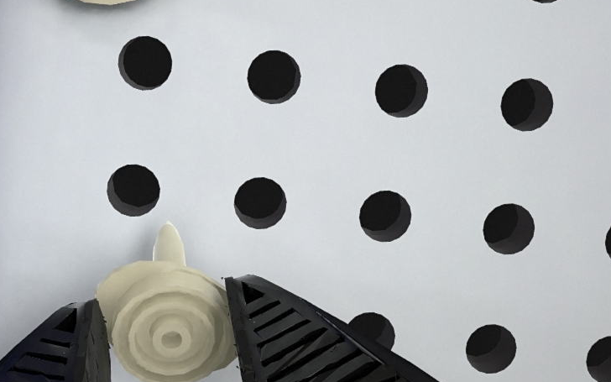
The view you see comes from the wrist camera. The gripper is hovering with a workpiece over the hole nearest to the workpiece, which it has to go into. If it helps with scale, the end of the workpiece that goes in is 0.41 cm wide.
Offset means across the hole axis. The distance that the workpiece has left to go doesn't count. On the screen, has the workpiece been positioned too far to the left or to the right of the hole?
It has been positioned too far to the right.
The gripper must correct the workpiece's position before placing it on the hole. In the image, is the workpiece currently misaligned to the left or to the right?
To the right
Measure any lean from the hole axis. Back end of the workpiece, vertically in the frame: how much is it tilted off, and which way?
15°, down
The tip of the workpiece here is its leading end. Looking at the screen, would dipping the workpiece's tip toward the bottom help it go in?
Yes
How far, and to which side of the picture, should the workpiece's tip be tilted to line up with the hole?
3° to the right
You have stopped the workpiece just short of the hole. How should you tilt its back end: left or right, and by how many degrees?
Left, 3°
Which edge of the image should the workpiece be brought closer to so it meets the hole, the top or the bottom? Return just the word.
top
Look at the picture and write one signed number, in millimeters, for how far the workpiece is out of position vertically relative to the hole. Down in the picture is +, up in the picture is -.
+2.6 mm
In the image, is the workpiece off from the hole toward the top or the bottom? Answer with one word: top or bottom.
bottom
